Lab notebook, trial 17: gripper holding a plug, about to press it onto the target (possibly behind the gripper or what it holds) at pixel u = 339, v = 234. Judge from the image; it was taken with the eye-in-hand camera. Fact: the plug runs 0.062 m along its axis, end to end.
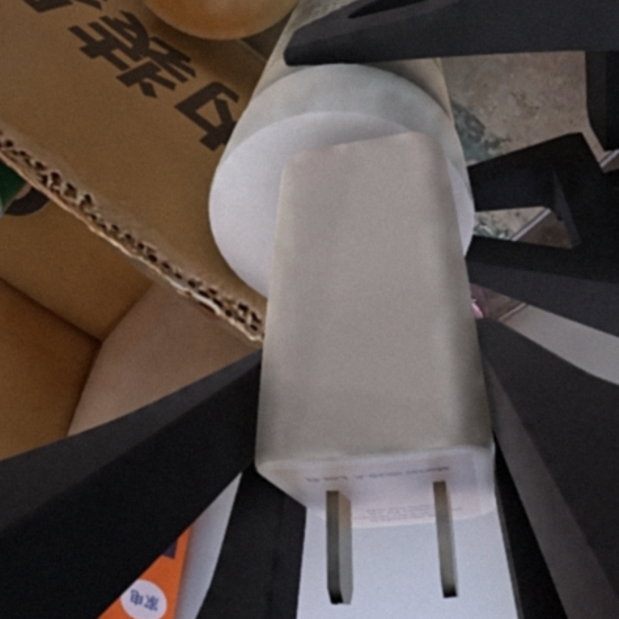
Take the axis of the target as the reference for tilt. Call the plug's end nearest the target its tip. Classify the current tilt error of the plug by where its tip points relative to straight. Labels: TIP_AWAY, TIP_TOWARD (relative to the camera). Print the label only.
TIP_TOWARD
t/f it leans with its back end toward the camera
false
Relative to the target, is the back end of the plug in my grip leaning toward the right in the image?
Yes
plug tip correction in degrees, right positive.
3
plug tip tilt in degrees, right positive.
-3
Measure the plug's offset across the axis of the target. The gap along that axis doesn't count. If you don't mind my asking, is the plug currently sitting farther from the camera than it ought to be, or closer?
closer
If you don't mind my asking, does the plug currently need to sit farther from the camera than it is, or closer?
farther
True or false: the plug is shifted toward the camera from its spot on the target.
True
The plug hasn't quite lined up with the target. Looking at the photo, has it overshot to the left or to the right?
It has overshot to the right.
